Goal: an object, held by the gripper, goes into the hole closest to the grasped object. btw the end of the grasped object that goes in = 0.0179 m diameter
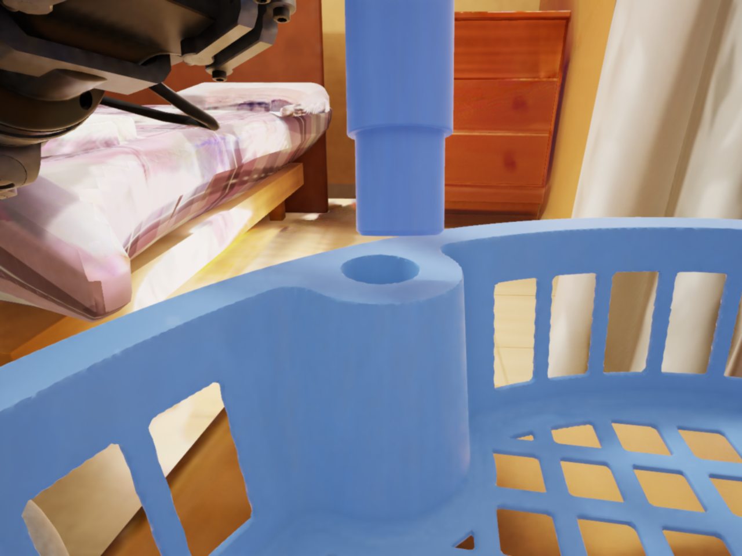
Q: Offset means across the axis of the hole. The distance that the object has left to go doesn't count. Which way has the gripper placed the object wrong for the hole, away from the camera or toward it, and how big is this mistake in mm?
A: Toward the camera, 11 mm.

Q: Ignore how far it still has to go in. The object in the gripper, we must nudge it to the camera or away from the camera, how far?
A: Away from the camera, 11 mm.

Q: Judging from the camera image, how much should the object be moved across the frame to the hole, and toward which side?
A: 4 mm toward the left

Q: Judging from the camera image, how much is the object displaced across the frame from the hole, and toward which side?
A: 4 mm toward the right

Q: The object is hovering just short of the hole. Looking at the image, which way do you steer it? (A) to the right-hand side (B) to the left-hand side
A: B

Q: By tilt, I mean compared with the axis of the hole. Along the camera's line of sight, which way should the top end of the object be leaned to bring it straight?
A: Toward the camera

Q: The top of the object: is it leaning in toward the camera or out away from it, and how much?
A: Out away from the camera, 15.9 degrees
